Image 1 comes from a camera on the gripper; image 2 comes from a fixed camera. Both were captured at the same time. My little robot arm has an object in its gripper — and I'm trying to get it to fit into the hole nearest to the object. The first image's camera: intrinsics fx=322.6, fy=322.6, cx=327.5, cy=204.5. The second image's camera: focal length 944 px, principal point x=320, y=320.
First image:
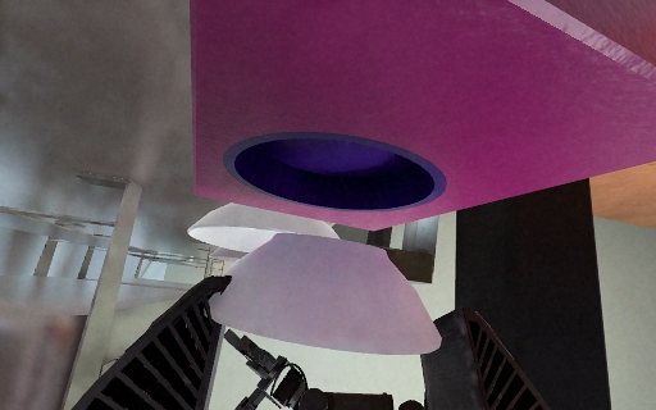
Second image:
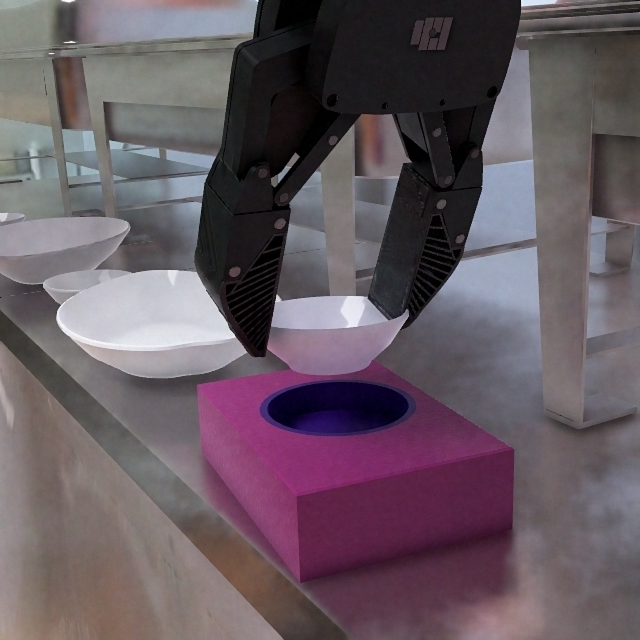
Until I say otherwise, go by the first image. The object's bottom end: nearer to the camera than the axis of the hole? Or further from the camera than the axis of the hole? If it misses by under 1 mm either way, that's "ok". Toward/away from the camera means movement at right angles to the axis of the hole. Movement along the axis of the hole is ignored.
Further
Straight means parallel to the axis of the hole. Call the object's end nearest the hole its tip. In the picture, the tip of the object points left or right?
right
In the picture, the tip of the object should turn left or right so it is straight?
left
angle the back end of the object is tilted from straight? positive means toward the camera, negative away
-3°
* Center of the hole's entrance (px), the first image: x=333, y=183
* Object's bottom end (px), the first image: x=329, y=243
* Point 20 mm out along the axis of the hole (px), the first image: x=325, y=244
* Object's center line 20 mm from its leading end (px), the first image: x=320, y=308
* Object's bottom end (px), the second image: x=329, y=364
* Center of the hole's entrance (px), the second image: x=337, y=405
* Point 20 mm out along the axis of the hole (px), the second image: x=336, y=363
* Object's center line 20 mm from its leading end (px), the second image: x=327, y=320
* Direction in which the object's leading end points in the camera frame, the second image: [0.04, 0.98, 0.21]
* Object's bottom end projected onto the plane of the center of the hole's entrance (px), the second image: x=331, y=404
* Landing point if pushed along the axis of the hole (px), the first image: x=336, y=187
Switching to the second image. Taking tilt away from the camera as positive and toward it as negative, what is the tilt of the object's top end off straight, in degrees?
+3°
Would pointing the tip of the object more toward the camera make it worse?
Yes
